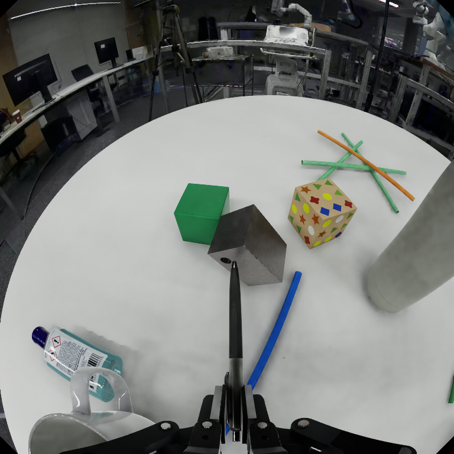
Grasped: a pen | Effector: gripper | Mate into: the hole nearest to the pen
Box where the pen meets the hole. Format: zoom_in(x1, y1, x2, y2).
zoom_in(200, 210, 300, 310)
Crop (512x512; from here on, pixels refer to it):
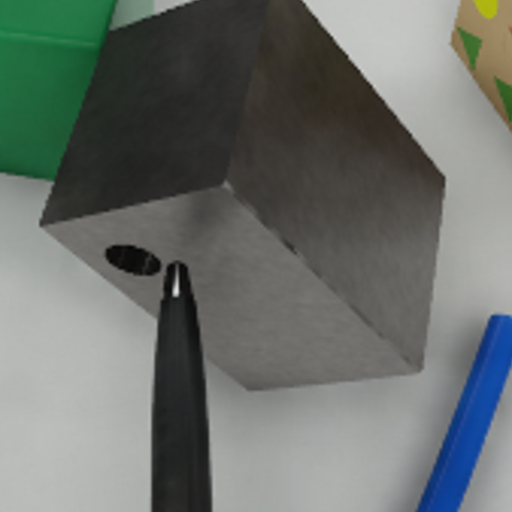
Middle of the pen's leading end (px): (176, 265)
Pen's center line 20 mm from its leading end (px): (179, 378)
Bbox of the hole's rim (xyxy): [104, 244, 161, 275]
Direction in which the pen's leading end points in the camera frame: [0.00, -0.75, 0.66]
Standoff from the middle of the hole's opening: 3.4 mm
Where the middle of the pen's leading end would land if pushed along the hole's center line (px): (181, 247)
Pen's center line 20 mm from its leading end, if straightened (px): (145, 377)
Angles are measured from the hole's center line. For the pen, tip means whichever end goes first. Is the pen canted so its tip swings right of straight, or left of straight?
Left
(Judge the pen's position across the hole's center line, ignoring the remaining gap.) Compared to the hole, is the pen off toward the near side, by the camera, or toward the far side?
Toward the near side, 8.8 mm.
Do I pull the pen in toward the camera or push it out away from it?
Push it out away from the camera, 8.8 mm.
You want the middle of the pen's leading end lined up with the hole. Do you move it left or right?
Left
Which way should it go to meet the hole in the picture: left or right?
Left
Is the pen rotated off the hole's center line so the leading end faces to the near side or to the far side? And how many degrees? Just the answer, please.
5° to the far side
